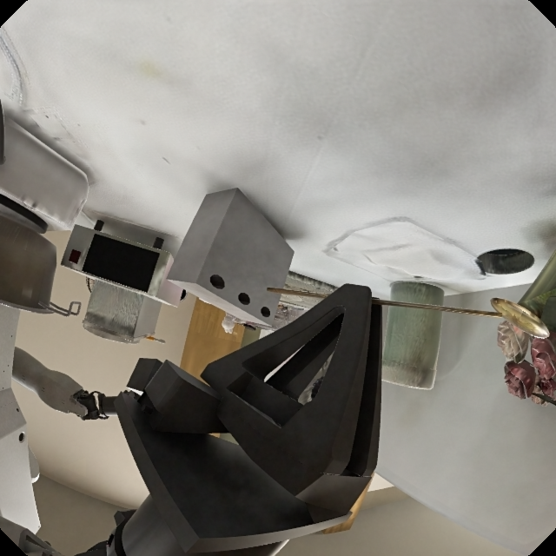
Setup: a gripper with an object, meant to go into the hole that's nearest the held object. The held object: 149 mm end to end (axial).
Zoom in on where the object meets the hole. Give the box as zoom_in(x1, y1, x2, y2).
zoom_in(220, 230, 320, 330)
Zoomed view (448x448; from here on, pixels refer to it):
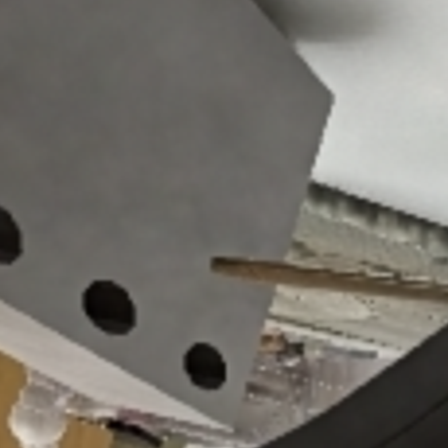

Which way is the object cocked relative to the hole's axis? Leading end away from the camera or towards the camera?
Away

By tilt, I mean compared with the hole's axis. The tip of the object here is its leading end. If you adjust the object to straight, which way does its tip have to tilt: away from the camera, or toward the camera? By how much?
Toward the camera, 12 degrees

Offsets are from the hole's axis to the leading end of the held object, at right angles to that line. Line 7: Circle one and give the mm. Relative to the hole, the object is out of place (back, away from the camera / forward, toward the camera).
Back, away from the camera, 1.7 mm

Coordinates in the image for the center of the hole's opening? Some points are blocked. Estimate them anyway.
[110, 307]

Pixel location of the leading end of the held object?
[215, 266]

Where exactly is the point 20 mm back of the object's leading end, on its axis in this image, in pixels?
[321, 279]

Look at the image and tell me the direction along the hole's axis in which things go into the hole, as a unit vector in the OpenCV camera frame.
[-0.83, -0.07, 0.55]

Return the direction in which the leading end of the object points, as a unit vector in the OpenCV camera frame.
[-0.70, -0.05, 0.71]

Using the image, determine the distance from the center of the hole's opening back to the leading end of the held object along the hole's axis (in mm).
16.4

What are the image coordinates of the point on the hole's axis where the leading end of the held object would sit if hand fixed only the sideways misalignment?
[200, 322]

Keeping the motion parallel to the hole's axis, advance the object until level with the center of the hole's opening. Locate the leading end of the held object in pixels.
[125, 255]

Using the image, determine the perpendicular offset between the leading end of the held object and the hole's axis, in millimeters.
8.1
